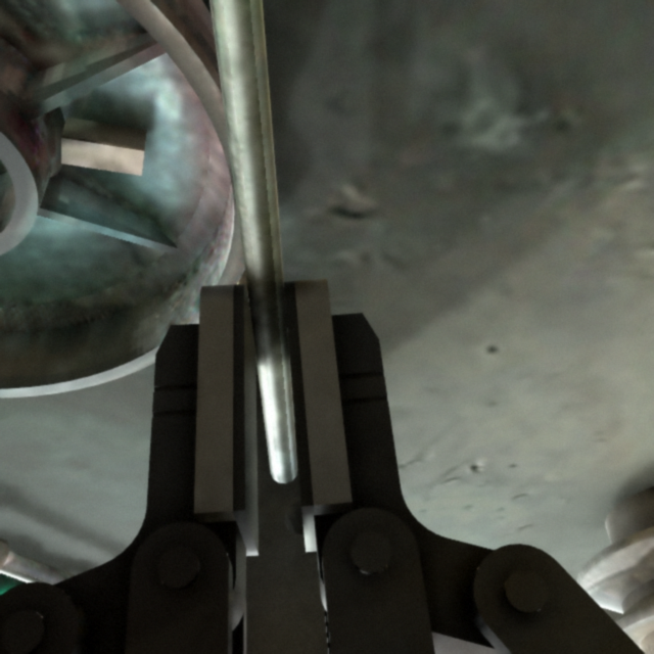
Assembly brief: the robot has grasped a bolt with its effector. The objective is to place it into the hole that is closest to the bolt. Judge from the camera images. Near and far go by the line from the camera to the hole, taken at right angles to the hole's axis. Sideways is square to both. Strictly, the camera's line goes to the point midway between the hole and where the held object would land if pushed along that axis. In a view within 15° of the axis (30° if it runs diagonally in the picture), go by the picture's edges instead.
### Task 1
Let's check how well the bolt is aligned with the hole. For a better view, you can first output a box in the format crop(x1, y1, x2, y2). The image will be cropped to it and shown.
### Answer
crop(190, 390, 370, 570)
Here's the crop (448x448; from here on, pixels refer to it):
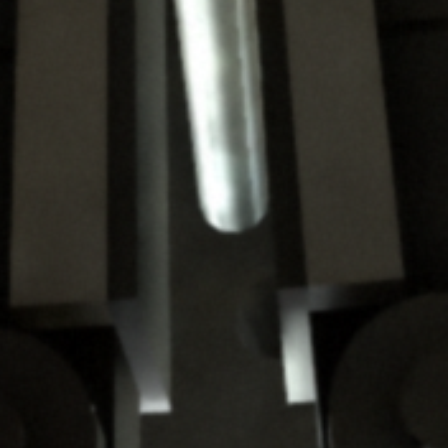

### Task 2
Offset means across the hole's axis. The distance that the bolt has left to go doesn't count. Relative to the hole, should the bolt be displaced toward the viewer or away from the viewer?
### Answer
Toward the viewer

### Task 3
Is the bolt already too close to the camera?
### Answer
No

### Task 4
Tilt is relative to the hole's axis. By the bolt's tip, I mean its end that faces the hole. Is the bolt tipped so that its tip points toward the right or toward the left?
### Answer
Its tip points toward the left.

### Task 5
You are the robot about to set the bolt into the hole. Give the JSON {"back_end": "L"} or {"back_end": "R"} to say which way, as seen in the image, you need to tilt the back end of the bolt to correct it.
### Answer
{"back_end": "L"}
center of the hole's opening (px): (279, 315)
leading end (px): (234, 202)
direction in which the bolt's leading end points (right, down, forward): [0.01, 0.64, 0.77]
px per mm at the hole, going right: 10.8
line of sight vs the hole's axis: 27 deg
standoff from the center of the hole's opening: 19.8 mm
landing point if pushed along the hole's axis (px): (277, 300)
